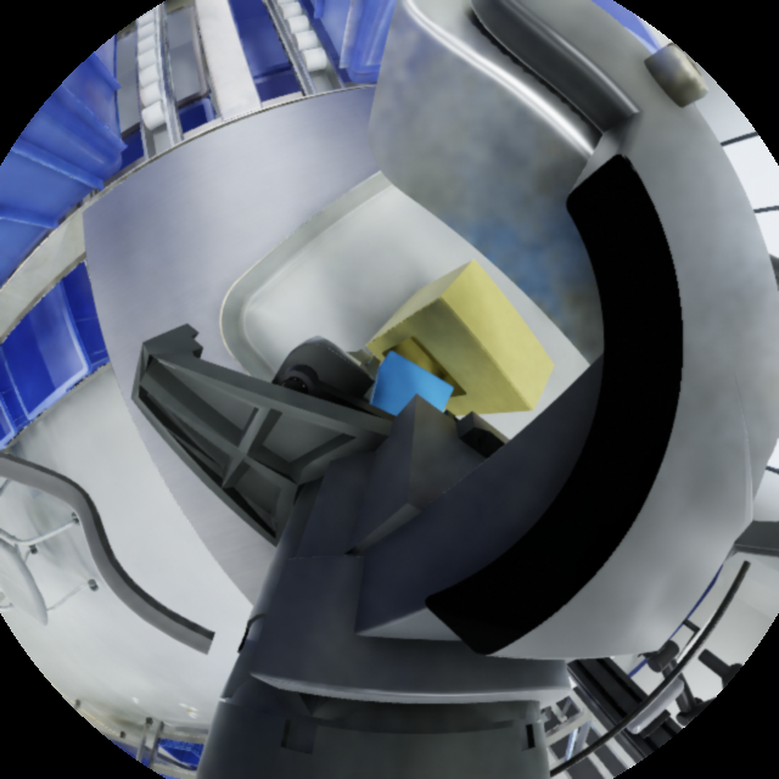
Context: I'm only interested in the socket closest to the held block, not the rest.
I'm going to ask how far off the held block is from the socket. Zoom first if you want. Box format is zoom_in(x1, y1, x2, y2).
zoom_in(330, 300, 480, 450)
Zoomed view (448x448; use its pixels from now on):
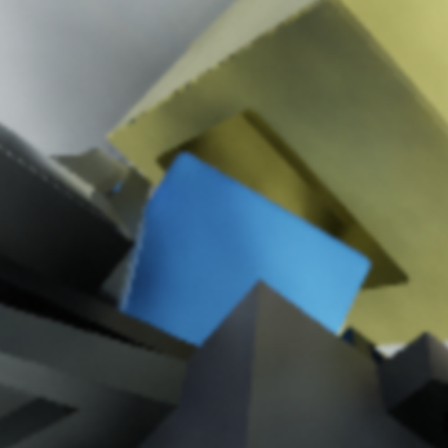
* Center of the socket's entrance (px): (274, 216)
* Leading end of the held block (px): (252, 240)
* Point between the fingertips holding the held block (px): (216, 298)
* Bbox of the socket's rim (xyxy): [152, 106, 413, 300]
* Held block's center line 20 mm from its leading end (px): (202, 330)
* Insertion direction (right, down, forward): [0.59, -0.72, 0.36]
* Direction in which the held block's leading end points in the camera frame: [0.47, -0.79, 0.39]
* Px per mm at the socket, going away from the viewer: 2.5
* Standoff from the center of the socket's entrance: 0.0068 m
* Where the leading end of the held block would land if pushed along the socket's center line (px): (272, 215)
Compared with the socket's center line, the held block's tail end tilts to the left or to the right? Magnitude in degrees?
Right, 8°
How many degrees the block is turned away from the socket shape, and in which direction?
19° counterclockwise
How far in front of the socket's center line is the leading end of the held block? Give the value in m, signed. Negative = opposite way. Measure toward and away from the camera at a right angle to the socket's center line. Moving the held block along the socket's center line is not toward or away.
-0.0002
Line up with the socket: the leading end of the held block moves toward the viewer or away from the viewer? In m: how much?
Toward, 0.0002 m
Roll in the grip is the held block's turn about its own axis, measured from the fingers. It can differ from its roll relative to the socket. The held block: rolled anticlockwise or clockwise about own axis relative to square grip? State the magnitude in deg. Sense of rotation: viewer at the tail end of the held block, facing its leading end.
Anticlockwise, 13°
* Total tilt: 8°
